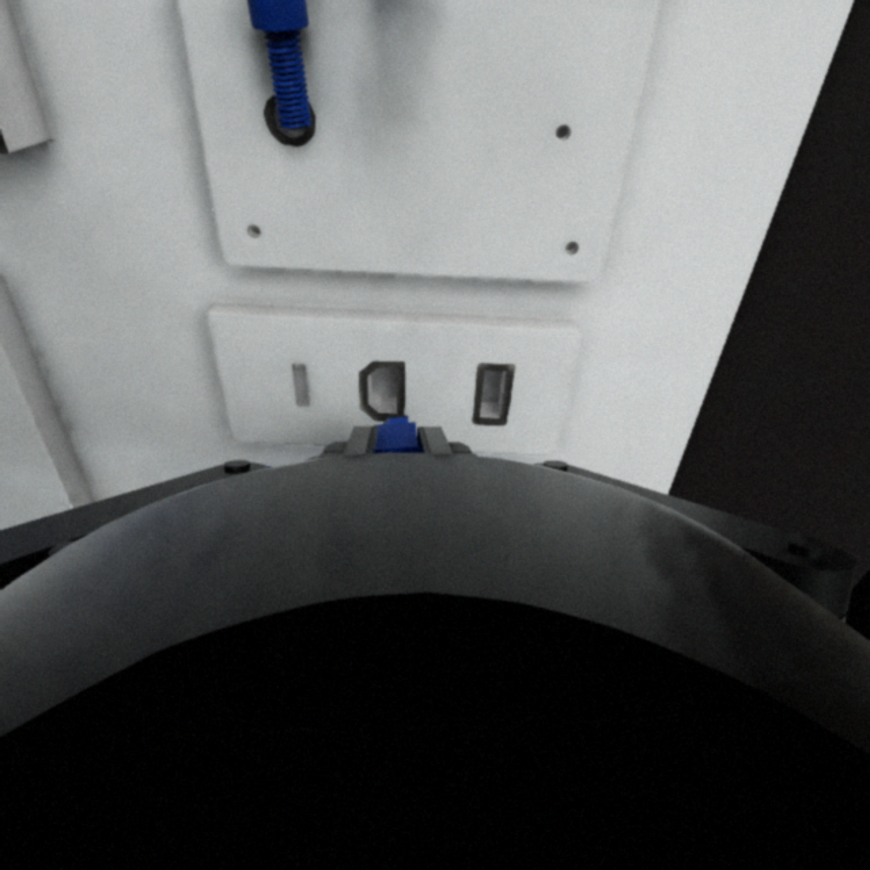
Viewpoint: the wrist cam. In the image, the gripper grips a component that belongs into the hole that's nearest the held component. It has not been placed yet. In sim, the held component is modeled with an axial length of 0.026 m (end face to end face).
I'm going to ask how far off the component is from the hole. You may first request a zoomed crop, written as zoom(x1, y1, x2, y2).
zoom(300, 310, 460, 470)
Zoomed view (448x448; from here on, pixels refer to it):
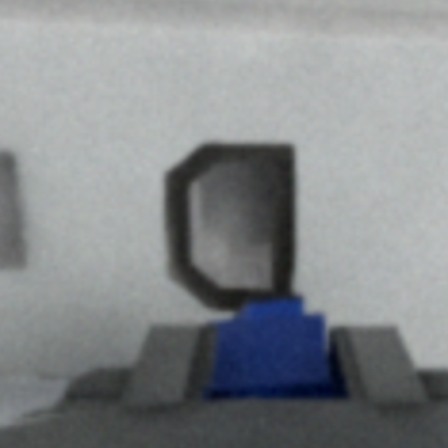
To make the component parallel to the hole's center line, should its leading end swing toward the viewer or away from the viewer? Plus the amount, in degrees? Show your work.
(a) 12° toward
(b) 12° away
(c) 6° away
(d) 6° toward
Leading end at [273, 363]
10 mm back along its center line: [273, 405]
If it were straight, that would be at [266, 420]
The difference has a component of 14.6 px toward the viewer
At about 7.37 px/mm, that's 14.6 / 7.37 = 2.0 mm
Its rear end leans asin(2.0 / 10) = 12° that way, so its leading end points away from the viewer
So: a
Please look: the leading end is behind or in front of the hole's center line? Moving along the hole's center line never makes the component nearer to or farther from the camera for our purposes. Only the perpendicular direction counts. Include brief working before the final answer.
Leading end at [273, 363], hole at [231, 228]
Gap along the axis ≈ 21.0 mm
Pushed straight in, it lands at [285, 261]
Its miss has a component of 24.9 px away from the viewer
Scale that way ≈ 6.95 px/mm
Offset = 24.9 / 6.95 = 3.6 mm
So: Behind
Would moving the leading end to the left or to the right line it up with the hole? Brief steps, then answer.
Leading end at [273, 363], hole at [231, 228]
Gap along the axis ≈ 21.0 mm
Pushed straight in, it lands at [285, 261]
Its miss has a component of 58.0 px to the right
Scale that way ≈ 8.36 px/mm
Offset = 58.0 / 8.36 = 6.9 mm
So: Left
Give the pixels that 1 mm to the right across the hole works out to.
8.4
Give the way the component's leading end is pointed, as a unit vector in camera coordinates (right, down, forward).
[-0.06, -0.43, 0.90]
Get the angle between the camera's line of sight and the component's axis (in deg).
26
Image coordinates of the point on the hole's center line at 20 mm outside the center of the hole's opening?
[214, 324]
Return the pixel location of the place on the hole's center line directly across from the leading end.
[214, 329]
